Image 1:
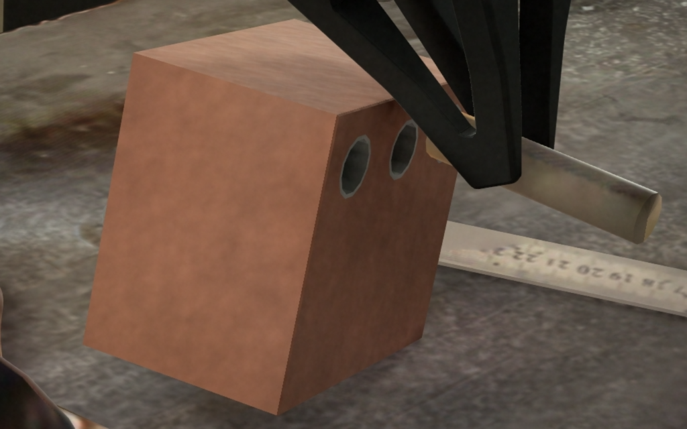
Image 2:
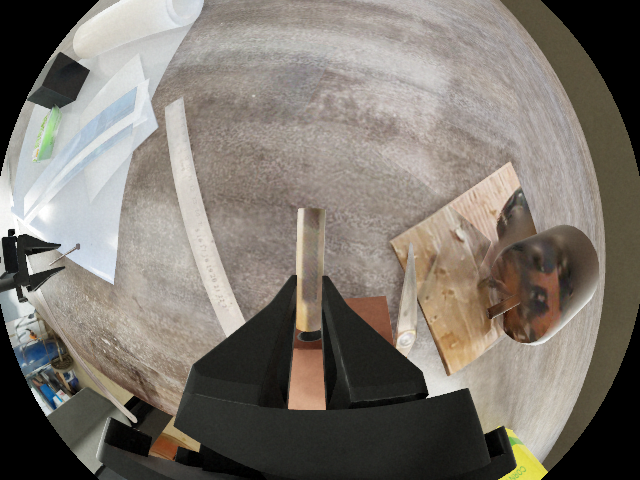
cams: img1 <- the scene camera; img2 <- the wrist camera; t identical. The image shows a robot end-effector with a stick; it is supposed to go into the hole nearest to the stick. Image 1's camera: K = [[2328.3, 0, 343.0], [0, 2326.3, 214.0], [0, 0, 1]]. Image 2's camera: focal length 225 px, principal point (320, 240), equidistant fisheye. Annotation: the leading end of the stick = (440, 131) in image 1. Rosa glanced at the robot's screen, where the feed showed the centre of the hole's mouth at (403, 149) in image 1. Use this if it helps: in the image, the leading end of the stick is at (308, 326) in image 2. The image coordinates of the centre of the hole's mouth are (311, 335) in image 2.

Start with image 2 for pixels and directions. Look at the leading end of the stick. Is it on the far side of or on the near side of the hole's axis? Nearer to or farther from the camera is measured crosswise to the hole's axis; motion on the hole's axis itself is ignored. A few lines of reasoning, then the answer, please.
Image 2: leading end at (308, 326), hole at (311, 335)
Image 1: leading end at (440, 131), hole at (403, 149)
Let g be the gap along the axis, d the offset away from image 2's camera, and s the offset to the right in image 2
s ≈ -0.9 mm
In image 2 it looks 5.0 mm out along the axis: 0.89 g + 0.46 d = 5.0
In image 1 it looks -7.1 mm across the axis (down is positive): 0.83 d + 0.56 s = -7.1
Solving: g = 9.7 mm, d = -7.9 mm
Answer: Near side
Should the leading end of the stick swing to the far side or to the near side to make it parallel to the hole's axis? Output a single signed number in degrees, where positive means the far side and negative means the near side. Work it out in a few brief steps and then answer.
If it were straight, the stick would be seen about 65° from end-on
It's seen about 66° from end-on
Its tail end leans 66 - 65 = 1° to the far side, so its leading end points to the near side
Answer: 1
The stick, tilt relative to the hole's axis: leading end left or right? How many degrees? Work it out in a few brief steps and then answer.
Leading end at (308, 326)
50 mm back along its center line: (310, 233)
If it were straight, that would be at (296, 234)
The difference has a component of 14.5 px right
At about 1.99 px/mm, that's 14.5 / 1.99 = 7.3 mm
Its tail end leans asin(7.3 / 50) = 8° that way, so its leading end points left
Answer: Left, 8 degrees
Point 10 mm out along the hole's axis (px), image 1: (438, 159)
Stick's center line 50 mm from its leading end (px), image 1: (606, 200)
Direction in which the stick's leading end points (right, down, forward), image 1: [-0.81, -0.36, 0.47]
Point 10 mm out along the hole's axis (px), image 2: (309, 320)
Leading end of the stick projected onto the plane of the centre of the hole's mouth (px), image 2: (310, 341)
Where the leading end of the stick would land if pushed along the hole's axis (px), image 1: (407, 121)
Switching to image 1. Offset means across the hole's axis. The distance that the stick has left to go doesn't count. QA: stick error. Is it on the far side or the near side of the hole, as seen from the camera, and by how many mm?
Near side, 3.7 mm
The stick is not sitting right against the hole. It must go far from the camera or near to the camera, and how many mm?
Far from the camera, by 3.7 mm.
